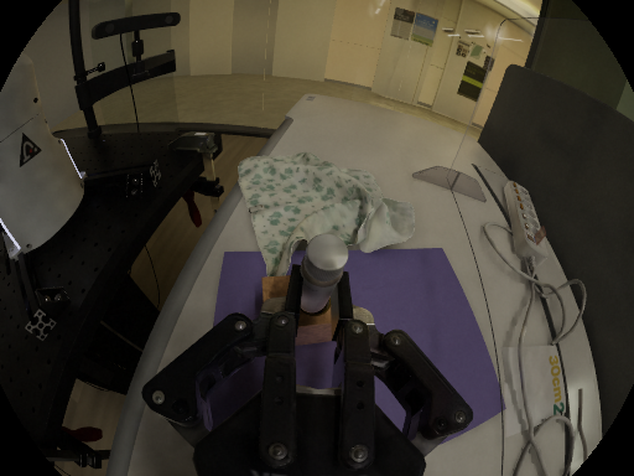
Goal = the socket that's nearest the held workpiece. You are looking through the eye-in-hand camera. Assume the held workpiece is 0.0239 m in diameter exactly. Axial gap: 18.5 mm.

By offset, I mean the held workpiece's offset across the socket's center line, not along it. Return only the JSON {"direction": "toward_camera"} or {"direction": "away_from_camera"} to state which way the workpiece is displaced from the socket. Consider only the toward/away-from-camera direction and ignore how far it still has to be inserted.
{"direction": "toward_camera"}
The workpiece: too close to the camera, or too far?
Too close
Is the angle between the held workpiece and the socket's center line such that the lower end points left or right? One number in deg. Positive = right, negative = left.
-2
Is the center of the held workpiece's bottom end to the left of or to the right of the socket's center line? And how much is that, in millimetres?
Left, 2 mm
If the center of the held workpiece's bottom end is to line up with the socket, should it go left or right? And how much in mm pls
Right, 2 mm
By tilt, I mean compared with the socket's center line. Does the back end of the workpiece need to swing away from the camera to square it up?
Yes
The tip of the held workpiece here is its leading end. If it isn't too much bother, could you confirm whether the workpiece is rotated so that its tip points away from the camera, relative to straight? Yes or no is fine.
Yes
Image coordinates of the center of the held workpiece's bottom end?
[311, 298]
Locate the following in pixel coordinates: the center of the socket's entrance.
[313, 300]
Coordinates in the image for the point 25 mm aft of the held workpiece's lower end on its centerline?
[315, 287]
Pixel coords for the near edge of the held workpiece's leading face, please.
[308, 312]
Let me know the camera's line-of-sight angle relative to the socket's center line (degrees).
28°
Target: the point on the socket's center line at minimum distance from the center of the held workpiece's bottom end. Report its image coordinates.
[316, 289]
